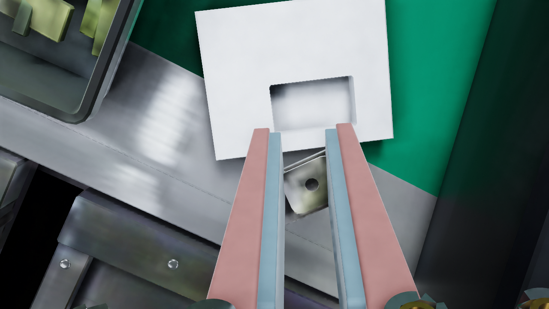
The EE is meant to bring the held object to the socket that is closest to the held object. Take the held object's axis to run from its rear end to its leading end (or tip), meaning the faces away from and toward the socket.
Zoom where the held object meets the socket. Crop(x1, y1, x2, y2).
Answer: crop(180, 19, 470, 309)
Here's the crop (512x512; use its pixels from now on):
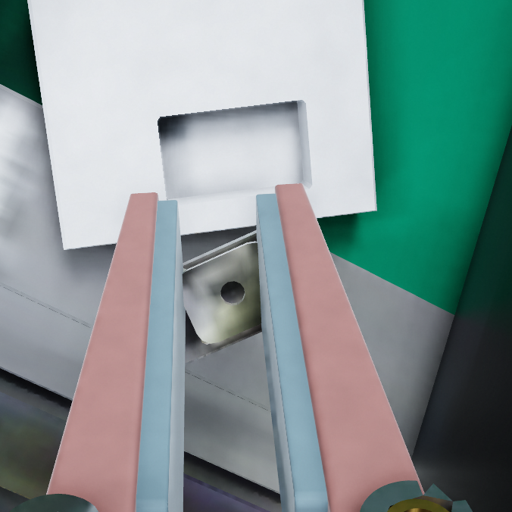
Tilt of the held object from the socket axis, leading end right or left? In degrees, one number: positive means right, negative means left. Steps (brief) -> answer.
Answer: Leading end at (229, 291)
10 mm back along its center line: (230, 301)
If it were straight, that would be at (237, 308)
The difference has a component of 7.3 px left
At about 6.26 px/mm, that's 7.3 / 6.26 = 1.2 mm
Its rear end leans asin(1.2 / 10) = 7° that way, so its leading end points right
Answer: 7
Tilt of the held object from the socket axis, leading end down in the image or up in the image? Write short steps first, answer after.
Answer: Leading end at (229, 291)
10 mm back along its center line: (230, 301)
If it were straight, that would be at (237, 308)
The difference has a component of 7.1 px up in the image
At about 6.05 px/mm, that's 7.1 / 6.05 = 1.2 mm
Its rear end leans asin(1.2 / 10) = 7° that way, so its leading end points down in the image
Answer: down
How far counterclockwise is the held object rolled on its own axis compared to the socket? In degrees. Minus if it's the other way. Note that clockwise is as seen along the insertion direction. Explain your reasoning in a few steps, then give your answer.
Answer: Across its leading end, its midline runs from (158, 322) to (301, 259)
Matched to the socket, that would run from (151, 299) to (307, 283)
So it's rolled about 18° counterclockwise
Answer: 18
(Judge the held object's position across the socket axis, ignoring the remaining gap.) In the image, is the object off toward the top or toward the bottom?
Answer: Bottom
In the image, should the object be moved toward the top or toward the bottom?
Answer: Top
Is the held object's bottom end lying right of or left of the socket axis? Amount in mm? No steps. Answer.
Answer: left, 4.0 mm
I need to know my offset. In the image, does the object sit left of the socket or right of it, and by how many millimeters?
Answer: Left of it, 4.0 mm
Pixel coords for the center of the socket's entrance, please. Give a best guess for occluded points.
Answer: (235, 153)
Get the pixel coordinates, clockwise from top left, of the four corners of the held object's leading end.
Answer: (139, 282), (283, 218), (319, 300), (177, 362)
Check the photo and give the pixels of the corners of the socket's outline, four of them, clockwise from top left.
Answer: (156, 117), (305, 99), (312, 188), (167, 206)
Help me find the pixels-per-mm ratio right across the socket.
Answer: 5.2
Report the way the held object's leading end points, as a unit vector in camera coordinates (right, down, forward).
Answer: [0.06, -0.09, 0.99]
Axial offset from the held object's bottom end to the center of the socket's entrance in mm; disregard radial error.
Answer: Unclear when looking along the axis: roughly 15 to 32 mm. A look from the side would settle it.
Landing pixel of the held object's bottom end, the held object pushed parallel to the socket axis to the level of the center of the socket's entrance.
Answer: (213, 259)
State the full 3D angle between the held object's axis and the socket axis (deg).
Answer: 10°
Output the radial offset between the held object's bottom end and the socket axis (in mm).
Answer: 21.4 mm
